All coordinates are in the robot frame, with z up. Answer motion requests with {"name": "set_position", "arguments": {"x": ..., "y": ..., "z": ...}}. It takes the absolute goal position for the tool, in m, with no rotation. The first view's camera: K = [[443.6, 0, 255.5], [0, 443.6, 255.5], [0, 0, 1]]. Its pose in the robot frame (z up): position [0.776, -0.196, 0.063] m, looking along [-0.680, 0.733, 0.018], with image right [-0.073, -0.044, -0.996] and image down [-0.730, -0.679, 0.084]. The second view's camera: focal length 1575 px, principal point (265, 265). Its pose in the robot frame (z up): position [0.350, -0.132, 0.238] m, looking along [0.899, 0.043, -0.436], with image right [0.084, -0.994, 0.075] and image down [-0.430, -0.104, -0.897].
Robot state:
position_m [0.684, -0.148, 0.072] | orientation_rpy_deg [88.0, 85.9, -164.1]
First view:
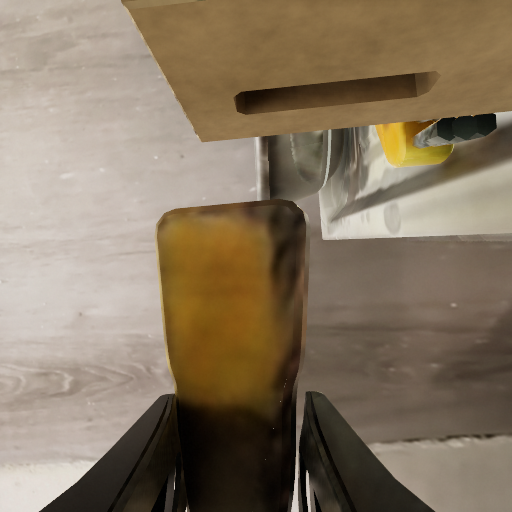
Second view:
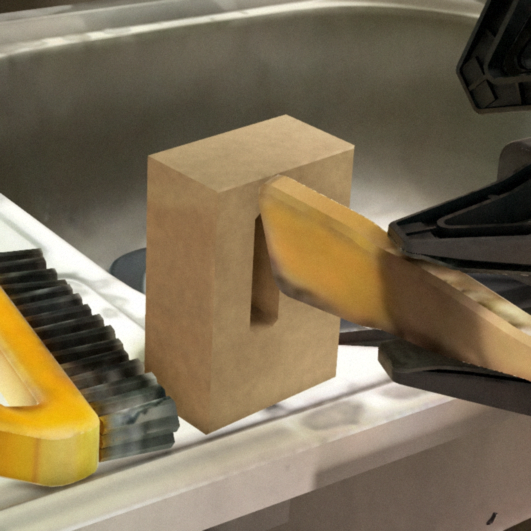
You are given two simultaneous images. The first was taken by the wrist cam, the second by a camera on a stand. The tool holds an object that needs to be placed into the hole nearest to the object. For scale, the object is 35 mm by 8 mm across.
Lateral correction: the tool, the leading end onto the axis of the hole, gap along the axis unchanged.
{"name": "set_position", "arguments": {"x": 0.695, "y": -0.158, "z": 0.049}}
